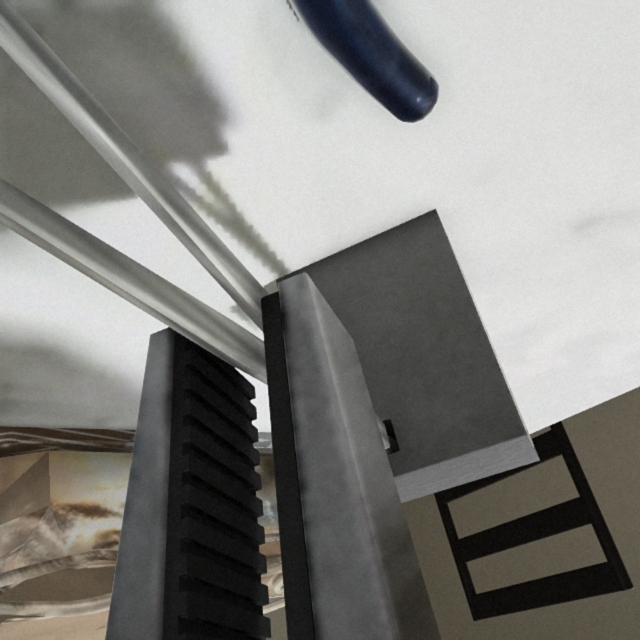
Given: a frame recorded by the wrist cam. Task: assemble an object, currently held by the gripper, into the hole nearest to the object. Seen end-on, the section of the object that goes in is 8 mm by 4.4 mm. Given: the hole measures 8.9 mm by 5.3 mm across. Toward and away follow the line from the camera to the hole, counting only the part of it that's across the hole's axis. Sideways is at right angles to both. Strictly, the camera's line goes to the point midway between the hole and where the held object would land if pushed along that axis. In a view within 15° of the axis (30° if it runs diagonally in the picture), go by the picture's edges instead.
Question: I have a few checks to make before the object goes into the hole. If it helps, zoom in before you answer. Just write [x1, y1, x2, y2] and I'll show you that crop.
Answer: [330, 380, 430, 480]
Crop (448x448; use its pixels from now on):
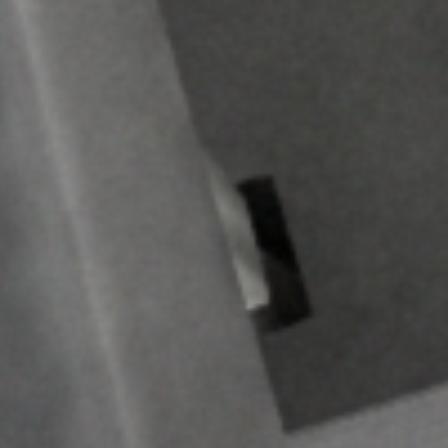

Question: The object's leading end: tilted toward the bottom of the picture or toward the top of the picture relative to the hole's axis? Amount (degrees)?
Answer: Down, 3°

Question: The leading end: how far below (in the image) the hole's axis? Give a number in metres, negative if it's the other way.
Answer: 0.000
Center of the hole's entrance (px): (249, 258)
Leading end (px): (236, 258)
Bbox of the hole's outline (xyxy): [187, 170, 314, 346]
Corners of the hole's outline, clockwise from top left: (187, 200), (270, 170), (314, 317), (228, 346)
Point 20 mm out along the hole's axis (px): (132, 186)
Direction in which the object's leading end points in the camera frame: [0.41, 0.42, 0.81]
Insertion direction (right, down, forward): [0.40, 0.35, 0.85]
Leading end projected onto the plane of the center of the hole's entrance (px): (249, 265)
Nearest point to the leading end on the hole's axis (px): (237, 250)
